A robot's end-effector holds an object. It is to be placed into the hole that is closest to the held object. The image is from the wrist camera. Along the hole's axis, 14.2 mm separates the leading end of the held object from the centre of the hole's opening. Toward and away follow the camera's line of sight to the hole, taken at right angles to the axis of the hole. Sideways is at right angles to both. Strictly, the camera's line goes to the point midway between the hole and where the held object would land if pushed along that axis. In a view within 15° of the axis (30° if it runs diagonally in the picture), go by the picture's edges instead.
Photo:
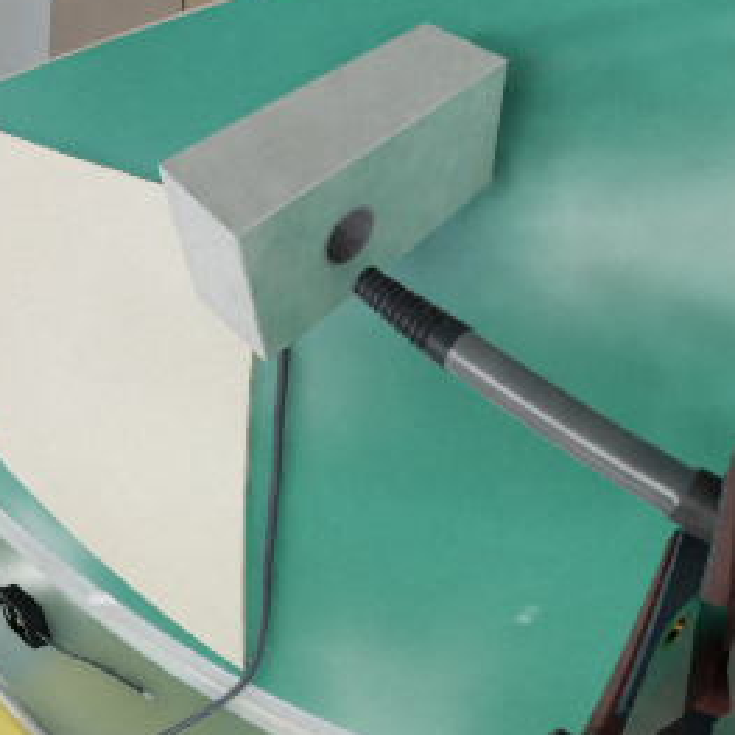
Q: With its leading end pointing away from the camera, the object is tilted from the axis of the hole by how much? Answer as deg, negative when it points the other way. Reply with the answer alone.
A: 1

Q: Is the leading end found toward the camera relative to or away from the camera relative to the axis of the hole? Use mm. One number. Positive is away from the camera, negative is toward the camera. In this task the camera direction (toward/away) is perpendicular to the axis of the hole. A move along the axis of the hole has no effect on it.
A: -6.9

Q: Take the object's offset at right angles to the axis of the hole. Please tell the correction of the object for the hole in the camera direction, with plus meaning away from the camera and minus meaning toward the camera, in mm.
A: +6.9 mm
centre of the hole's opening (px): (349,236)
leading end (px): (362,278)
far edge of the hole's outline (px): (362,246)
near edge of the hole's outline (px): (336,226)
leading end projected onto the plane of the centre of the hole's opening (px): (323,249)
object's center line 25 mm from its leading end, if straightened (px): (439,334)
